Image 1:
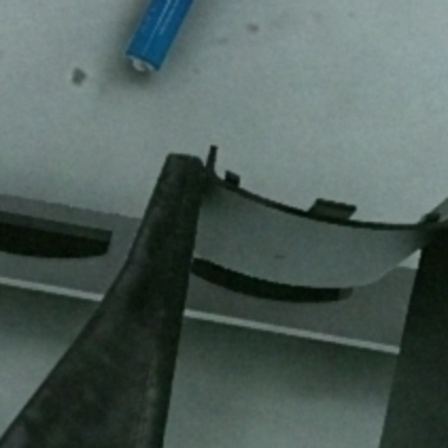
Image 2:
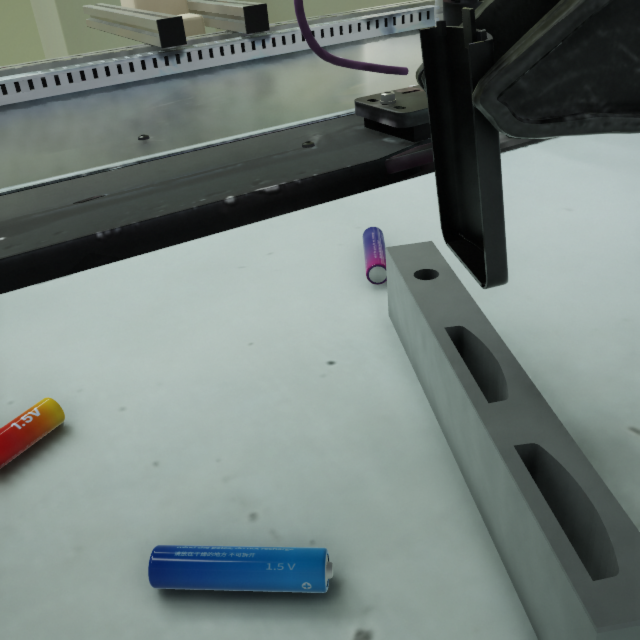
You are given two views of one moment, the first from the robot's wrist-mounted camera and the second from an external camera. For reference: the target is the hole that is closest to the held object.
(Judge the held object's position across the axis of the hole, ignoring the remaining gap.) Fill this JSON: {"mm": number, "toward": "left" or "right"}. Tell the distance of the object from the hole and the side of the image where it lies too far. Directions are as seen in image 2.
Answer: {"mm": 1, "toward": "left"}

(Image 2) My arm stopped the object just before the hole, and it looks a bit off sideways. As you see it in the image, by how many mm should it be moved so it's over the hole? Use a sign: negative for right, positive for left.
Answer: -1 mm

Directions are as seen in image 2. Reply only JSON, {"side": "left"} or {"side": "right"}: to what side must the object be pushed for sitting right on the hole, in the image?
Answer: {"side": "right"}

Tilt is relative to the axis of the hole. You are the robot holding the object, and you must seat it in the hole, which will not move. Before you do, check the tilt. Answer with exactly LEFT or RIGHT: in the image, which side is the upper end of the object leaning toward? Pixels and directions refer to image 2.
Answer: LEFT

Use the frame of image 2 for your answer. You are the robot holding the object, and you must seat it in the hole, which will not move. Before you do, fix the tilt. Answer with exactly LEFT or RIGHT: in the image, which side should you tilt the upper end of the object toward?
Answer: RIGHT
